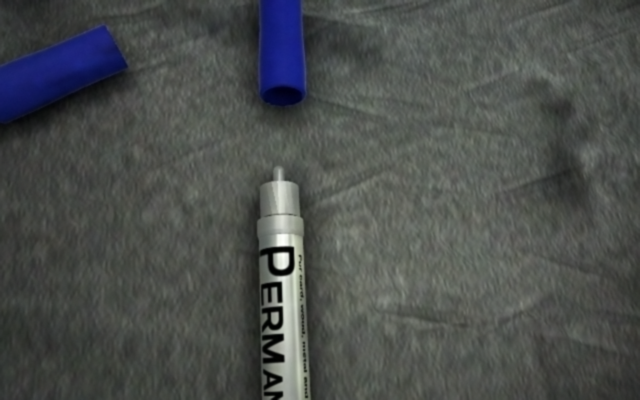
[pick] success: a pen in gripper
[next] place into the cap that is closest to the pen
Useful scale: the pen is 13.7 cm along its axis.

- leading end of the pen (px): [278, 166]
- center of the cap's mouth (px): [282, 96]
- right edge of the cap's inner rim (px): [303, 96]
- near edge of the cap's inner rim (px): [282, 86]
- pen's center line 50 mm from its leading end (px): [283, 317]
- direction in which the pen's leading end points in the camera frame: [-0.06, -0.95, 0.31]
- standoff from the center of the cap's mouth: 26.0 mm
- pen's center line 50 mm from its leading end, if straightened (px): [281, 318]
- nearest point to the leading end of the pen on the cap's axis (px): [284, 166]
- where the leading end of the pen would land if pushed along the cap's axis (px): [277, 96]

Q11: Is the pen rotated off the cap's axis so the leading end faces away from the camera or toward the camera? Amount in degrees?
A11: away, 3°

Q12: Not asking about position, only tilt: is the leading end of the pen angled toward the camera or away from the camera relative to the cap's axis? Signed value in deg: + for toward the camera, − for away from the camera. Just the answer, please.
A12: -3

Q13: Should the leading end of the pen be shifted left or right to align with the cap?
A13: right
